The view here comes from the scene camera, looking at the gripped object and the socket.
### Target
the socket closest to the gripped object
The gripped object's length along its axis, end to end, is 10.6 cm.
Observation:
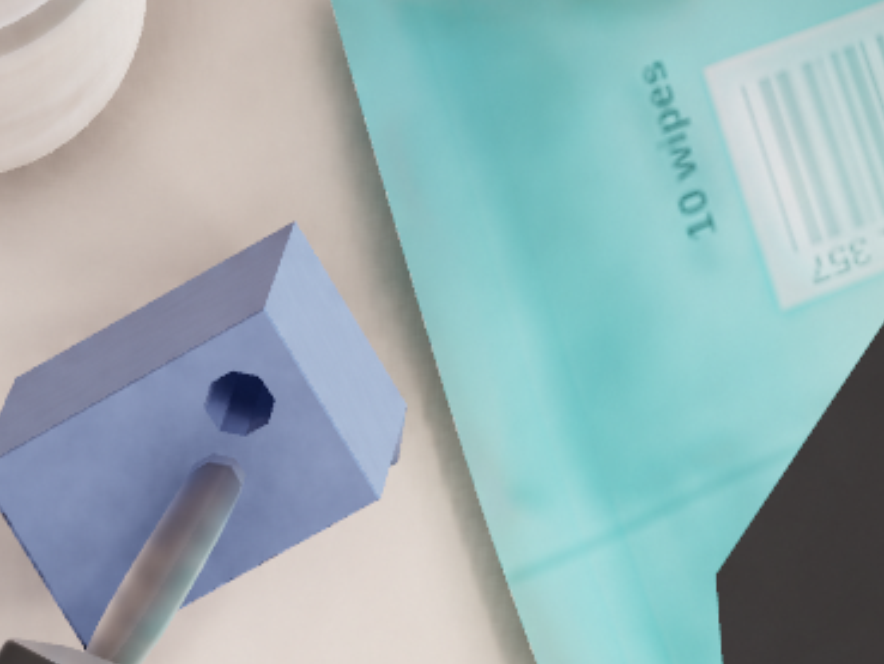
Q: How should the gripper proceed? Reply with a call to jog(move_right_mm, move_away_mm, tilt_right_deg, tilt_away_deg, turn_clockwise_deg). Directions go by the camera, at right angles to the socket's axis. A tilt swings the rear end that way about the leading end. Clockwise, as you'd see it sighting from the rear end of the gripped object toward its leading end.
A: jog(-0.4, -6.9, 4, 1, 0)
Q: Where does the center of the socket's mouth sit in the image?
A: (239, 403)
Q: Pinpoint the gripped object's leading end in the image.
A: (217, 479)
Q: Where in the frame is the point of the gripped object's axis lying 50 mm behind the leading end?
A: (137, 601)
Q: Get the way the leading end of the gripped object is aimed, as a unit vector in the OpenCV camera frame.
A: [0.20, -0.26, 0.94]
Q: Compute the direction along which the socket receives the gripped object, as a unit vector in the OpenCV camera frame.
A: [0.14, -0.30, 0.94]
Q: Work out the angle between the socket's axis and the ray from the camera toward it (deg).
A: 16 degrees
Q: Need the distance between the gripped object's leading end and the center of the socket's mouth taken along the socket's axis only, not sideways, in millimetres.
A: 4.2 mm
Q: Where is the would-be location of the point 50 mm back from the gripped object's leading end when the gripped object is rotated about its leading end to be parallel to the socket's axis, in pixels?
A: (167, 623)
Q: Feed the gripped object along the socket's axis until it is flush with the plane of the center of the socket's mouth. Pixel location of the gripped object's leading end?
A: (221, 467)
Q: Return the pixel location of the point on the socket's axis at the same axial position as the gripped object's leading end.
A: (236, 414)
